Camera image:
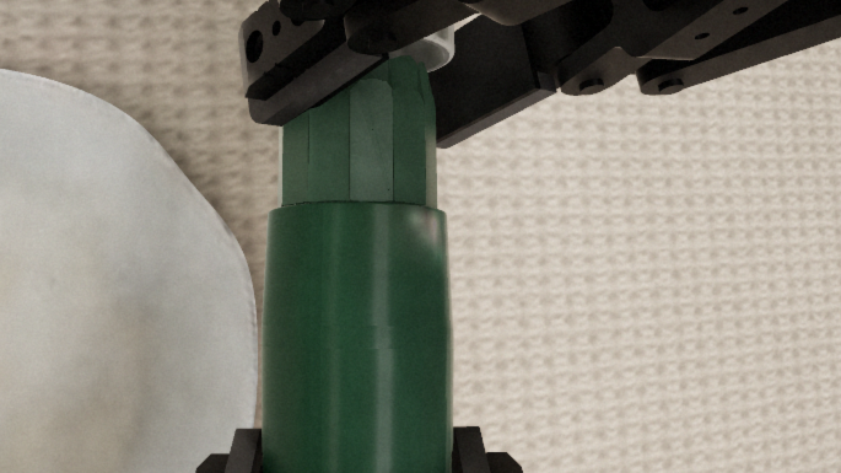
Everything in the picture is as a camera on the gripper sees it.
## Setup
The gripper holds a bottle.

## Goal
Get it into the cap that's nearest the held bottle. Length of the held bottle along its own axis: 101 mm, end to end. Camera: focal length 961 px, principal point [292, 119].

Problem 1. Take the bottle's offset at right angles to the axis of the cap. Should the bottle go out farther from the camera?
Yes
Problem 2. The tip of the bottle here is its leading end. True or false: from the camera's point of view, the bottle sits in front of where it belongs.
True
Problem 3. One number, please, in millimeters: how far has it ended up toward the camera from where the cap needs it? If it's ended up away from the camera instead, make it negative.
+4 mm
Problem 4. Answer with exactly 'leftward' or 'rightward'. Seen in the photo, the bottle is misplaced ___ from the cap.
leftward
